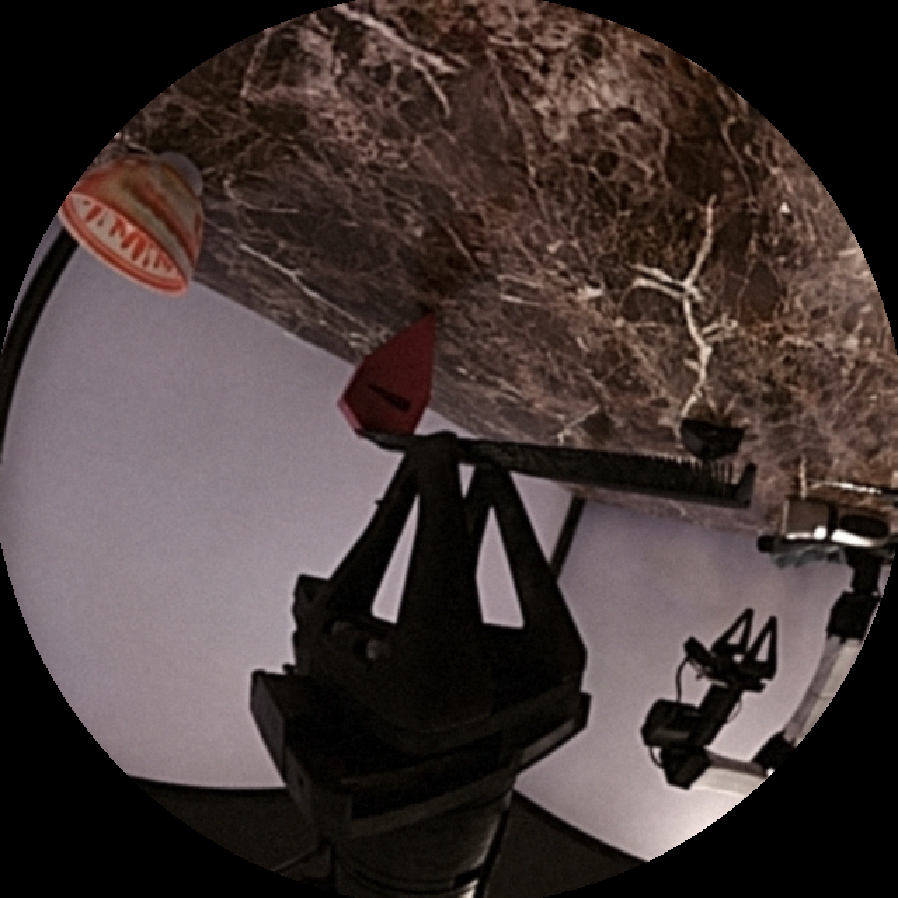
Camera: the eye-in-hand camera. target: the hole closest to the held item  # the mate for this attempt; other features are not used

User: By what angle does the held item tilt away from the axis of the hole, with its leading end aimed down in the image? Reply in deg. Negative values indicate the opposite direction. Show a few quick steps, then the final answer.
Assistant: Leading end at [371, 439]
50 mm back along its center line: [414, 444]
If it were straight, that would be at [397, 440]
The difference has a component of 4.1 px down in the image
At about 2.34 px/mm, that's 4.1 / 2.34 = 1.8 mm
Its tail end leans asin(1.8 / 50) = 2° that way, so its leading end points up in the image
So: -2

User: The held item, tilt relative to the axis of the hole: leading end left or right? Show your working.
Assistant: Leading end at [371, 439]
50 mm back along its center line: [414, 444]
If it were straight, that would be at [397, 440]
The difference has a component of 18.2 px right
At about 2.21 px/mm, that's 18.2 / 2.21 = 8.2 mm
Its tail end leans asin(8.2 / 50) = 9° that way, so its leading end points left
So: left

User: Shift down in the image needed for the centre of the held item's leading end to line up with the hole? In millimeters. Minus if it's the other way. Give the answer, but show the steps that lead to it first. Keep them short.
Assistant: Leading end at [371, 439], hole at [389, 396]
Gap along the axis ≈ 2.6 mm
Pushed straight in, it lands at [370, 439]
Its miss has a component of 42.9 px down in the image
Scale that way ≈ 1.71 px/mm
Offset = 42.9 / 1.71 = 25.1 mm
So: -25.1
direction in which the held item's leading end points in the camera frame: [-0.59, -0.07, 0.80]
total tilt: 10 deg
